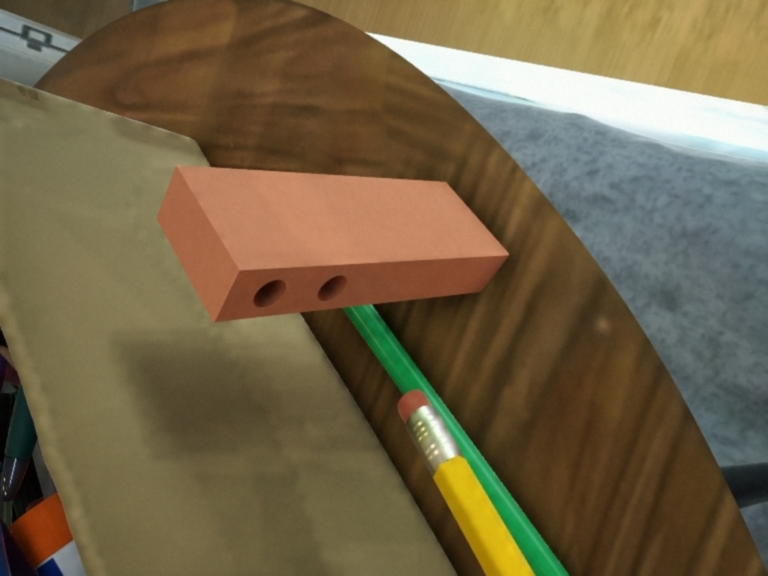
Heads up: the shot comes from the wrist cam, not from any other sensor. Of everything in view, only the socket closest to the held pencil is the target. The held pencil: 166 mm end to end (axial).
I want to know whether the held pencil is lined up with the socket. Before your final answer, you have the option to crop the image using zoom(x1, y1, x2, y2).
zoom(260, 190, 540, 470)
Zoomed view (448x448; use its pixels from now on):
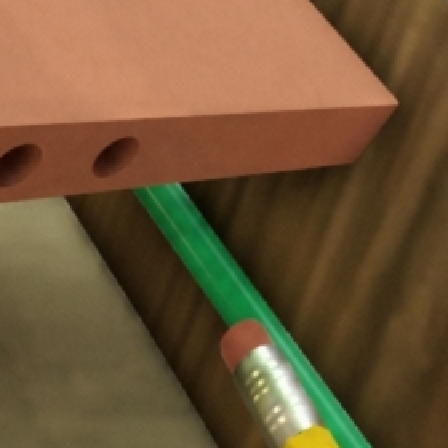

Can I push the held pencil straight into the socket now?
Not yet. Tilt the held pencil's tail end 4 degrees right and 15 degrees away from the camera, pivoting on its leading end. Then guide it straight in.
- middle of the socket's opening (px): (115, 157)
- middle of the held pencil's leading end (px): (238, 333)
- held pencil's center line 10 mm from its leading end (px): (272, 391)
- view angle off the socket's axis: 59 degrees
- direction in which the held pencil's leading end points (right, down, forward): [-0.39, -0.61, 0.68]
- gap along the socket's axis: 32.9 mm
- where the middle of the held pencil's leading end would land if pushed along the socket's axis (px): (117, 155)
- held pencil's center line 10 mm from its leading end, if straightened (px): (281, 395)
